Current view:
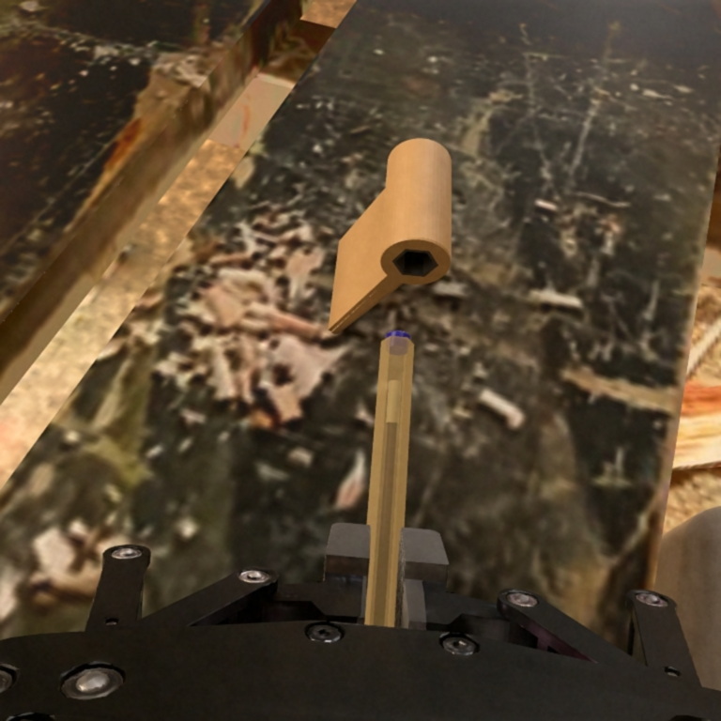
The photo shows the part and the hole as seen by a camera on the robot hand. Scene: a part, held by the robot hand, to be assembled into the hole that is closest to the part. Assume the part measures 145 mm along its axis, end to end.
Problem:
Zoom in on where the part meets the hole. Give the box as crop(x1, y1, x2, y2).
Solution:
crop(280, 140, 590, 450)
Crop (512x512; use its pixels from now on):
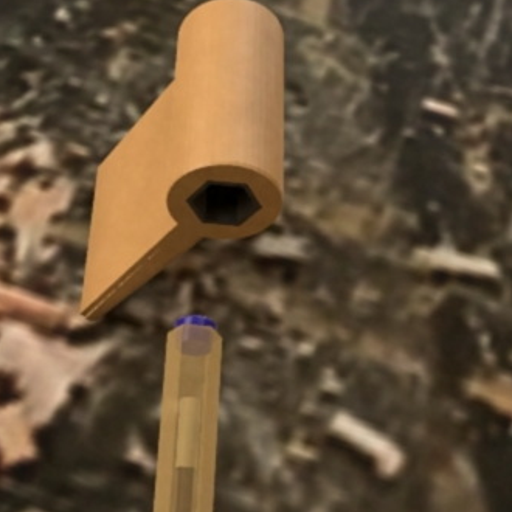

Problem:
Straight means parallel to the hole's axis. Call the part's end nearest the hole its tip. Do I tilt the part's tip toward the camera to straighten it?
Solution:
No.

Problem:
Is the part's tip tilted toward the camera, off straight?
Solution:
Yes.

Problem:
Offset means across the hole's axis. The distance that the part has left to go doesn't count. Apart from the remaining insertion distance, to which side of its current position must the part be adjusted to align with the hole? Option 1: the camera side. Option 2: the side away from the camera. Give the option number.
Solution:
1

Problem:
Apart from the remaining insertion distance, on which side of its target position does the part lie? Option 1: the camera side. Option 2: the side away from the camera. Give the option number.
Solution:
2

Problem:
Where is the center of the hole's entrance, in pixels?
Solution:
(223, 203)

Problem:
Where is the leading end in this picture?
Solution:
(195, 322)

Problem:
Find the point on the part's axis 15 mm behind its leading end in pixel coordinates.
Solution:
(189, 420)

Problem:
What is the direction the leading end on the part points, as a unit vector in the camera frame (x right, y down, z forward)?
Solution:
[0.09, -0.91, 0.41]

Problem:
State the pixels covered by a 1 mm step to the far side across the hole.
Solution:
4.4

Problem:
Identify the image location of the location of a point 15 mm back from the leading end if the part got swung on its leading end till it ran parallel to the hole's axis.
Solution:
(190, 415)

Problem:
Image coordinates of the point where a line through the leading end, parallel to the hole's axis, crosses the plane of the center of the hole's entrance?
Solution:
(201, 221)

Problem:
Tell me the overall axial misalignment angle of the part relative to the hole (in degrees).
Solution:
6.6
